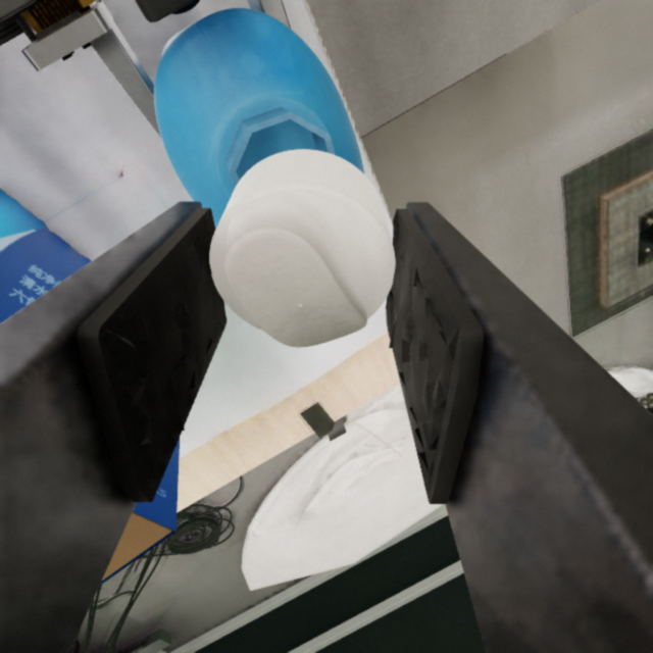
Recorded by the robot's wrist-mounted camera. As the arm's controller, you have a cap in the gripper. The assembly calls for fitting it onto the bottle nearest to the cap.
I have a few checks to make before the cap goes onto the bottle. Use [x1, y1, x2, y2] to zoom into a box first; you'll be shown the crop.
[120, 0, 490, 370]
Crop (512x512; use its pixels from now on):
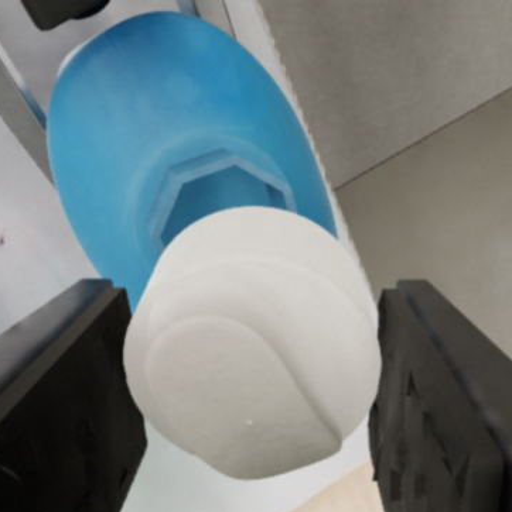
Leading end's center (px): x=257, y=316
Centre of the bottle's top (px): x=230, y=241
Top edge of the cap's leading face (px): x=253, y=206
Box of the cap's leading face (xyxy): [148, 206, 366, 402]
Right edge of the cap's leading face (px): x=365, y=321
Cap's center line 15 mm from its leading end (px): x=253, y=375

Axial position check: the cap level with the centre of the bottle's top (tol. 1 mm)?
No
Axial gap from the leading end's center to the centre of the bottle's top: 22 mm
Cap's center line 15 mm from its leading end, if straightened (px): x=285, y=355
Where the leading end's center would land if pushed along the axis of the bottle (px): x=228, y=275

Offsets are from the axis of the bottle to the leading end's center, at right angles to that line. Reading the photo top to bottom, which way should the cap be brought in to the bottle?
Toward the top

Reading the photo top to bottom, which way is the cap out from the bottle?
Toward the bottom

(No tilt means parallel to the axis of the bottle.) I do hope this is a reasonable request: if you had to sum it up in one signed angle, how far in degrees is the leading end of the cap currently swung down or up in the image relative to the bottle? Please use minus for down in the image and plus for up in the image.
+10°

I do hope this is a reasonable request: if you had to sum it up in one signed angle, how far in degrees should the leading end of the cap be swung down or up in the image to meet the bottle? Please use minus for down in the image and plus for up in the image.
-10°

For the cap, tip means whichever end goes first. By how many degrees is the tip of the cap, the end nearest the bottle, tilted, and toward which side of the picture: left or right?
16° to the right
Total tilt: 19°
